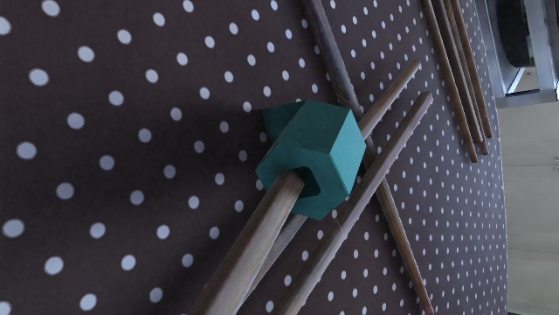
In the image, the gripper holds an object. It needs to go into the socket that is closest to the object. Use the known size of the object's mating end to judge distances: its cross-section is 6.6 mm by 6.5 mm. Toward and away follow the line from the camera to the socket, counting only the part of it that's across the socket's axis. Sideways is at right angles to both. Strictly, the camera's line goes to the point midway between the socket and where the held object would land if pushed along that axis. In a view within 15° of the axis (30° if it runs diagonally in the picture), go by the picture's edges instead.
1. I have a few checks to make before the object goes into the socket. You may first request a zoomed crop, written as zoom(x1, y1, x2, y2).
zoom(230, 150, 350, 270)
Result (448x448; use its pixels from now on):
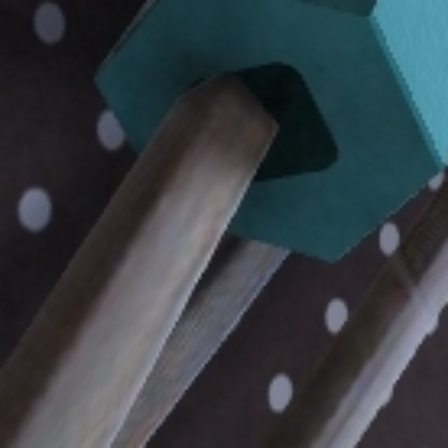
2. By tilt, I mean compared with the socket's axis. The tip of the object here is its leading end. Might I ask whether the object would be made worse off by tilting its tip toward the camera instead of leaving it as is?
No
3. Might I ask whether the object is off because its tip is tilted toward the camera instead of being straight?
No
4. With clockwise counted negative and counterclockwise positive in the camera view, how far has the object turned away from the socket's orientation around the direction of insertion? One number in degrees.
+16°
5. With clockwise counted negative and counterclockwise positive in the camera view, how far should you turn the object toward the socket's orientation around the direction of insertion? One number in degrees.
-16°
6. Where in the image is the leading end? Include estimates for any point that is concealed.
[227, 113]
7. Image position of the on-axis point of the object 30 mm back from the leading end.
[67, 384]
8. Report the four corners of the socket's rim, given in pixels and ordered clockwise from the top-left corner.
[176, 83], [293, 58], [347, 166], [232, 186]
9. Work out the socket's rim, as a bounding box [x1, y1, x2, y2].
[176, 58, 347, 186]
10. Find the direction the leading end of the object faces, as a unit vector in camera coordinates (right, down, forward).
[0.33, -0.48, 0.81]
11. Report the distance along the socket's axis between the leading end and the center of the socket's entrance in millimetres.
0.3 mm
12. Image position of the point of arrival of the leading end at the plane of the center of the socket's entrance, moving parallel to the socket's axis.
[228, 110]
